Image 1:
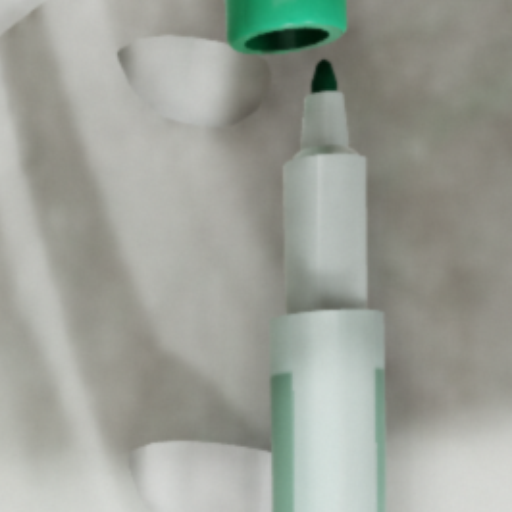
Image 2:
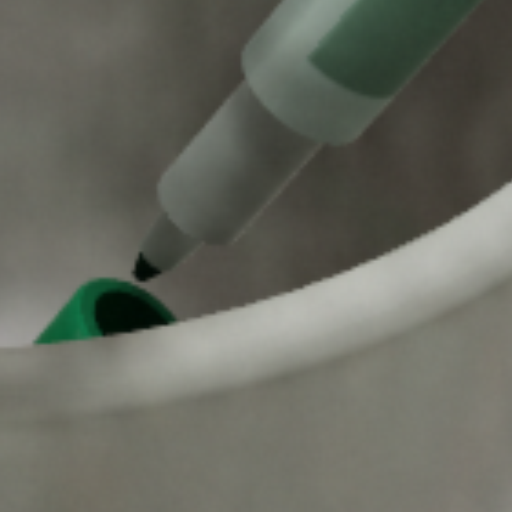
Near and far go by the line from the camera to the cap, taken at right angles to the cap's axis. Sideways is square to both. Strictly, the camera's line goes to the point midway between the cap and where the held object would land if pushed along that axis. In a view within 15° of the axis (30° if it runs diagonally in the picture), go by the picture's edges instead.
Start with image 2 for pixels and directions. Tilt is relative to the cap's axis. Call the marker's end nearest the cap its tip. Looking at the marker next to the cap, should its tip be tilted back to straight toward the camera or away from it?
Its tip should be tilted back toward the camera.
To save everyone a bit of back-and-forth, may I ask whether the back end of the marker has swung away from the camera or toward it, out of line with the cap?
Toward
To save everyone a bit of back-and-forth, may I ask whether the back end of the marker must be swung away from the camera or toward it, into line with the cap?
Away
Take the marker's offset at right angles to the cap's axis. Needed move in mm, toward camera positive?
2 mm
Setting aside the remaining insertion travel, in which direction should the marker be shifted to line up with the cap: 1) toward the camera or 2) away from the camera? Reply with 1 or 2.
1
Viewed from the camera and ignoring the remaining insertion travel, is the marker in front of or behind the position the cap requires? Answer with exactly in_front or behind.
behind
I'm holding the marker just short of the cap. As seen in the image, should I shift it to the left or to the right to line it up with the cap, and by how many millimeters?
To the right, 2 mm
